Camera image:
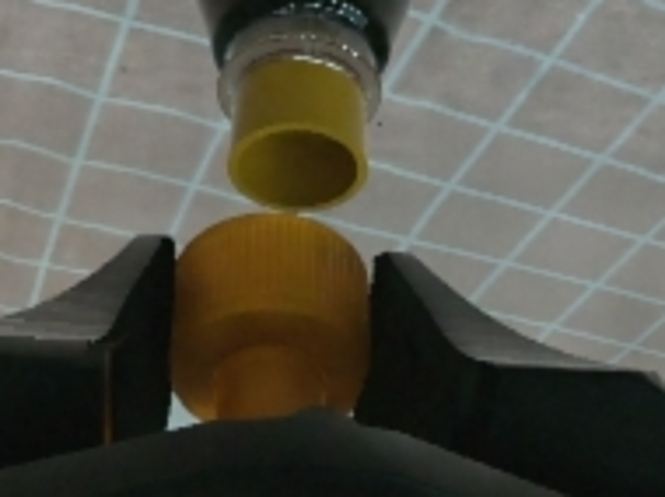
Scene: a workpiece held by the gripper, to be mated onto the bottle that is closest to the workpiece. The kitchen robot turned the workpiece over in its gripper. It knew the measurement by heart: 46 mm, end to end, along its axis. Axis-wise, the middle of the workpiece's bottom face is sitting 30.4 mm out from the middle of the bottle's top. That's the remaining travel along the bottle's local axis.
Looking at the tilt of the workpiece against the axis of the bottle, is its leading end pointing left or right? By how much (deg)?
1.0° left

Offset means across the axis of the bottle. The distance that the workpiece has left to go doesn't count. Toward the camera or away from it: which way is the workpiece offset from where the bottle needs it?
Toward

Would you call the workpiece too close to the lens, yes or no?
Yes

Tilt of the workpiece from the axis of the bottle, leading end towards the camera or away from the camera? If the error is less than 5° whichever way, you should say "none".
Away

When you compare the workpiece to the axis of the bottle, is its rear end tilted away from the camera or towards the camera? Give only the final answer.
Towards

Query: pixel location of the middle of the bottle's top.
(297, 170)

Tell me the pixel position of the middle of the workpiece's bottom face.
(270, 286)

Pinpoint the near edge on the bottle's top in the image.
(300, 122)

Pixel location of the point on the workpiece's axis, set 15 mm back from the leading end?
(268, 356)

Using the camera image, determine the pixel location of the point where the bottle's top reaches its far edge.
(295, 213)

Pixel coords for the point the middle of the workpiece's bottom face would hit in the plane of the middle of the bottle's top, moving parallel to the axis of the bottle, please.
(276, 140)

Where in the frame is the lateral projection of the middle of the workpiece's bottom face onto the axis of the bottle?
(293, 313)

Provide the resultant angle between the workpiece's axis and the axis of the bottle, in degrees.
12.8
